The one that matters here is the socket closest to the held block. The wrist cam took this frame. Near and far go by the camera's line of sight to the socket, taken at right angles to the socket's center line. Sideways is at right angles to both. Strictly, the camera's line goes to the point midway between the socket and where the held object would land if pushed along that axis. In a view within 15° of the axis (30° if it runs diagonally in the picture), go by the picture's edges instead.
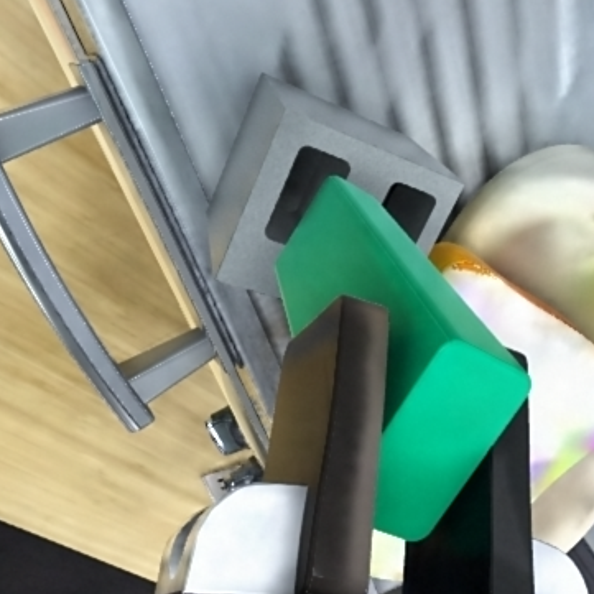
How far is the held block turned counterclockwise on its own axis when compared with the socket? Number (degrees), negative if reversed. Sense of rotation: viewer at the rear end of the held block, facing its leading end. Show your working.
Across its leading end, its midline runs from [296, 282] to [356, 186]
Matched to the socket, that would run from [304, 285] to [348, 182]
So it's rolled about 8° clockwise
So: -8

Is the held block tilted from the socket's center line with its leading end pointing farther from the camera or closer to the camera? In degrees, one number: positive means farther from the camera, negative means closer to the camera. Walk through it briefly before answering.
If it were straight, the held block would be seen about 25° from end-on
It's seen about 20° from end-on
Its rear end leans 25 - 20 = 5° closer to the camera, so its leading end points farther from the camera
So: +5

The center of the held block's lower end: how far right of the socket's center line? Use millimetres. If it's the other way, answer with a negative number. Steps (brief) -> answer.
Leading end at [326, 235], socket at [307, 200]
Gap along the axis ≈ 26.1 mm
Pushed straight in, it lands at [308, 200]
Its miss has a component of 0.6 px right
Scale that way ≈ 3.53 px/mm
Offset = 0.6 / 3.53 = 0.2 mm
So: +0.2
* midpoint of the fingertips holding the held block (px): [403, 348]
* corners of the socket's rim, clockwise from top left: [301, 142], [353, 163], [312, 253], [261, 237]
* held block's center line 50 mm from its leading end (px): [369, 318]
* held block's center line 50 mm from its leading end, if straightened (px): [378, 337]
